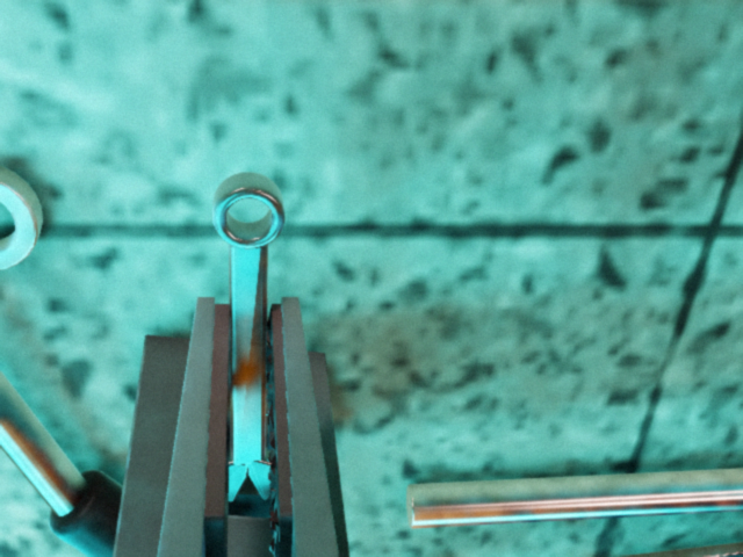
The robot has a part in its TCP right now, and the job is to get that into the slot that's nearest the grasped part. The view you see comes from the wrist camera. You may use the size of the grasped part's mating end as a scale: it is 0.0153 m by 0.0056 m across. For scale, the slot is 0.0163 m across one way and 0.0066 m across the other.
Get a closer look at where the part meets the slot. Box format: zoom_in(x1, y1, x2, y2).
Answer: zoom_in(110, 270, 390, 550)
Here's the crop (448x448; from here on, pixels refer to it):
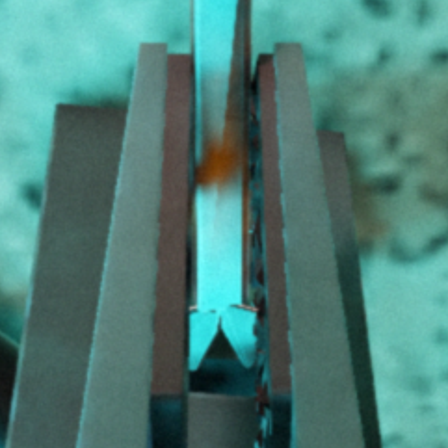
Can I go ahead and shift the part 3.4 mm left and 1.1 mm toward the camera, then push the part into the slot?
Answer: No. That move goes the wrong way. Swing the part's tail end 9° right, pivoting on its leading end. Move the part 3.4 mm right and 1.1 mm toward the camera. Then guide it straight in.
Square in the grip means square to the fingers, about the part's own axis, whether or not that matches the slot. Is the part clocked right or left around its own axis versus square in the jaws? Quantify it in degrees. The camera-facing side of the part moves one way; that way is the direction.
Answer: right, 1°
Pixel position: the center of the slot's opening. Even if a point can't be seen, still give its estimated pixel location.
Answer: x=240, y=377
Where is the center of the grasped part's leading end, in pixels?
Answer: x=220, y=359
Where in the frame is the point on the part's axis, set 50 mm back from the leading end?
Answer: x=220, y=72
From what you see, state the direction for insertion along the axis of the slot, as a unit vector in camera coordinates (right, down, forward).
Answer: [-0.23, 0.81, 0.53]
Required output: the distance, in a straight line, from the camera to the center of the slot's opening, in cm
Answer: 20.6 cm
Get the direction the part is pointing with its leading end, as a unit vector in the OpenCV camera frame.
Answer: [-0.08, 0.84, 0.54]
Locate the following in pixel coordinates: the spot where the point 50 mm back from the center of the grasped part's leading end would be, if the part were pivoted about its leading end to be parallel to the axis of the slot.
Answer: x=281, y=82
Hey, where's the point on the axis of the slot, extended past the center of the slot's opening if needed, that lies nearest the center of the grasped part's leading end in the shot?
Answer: x=242, y=369
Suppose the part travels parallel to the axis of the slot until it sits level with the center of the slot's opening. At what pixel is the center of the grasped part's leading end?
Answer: x=218, y=367
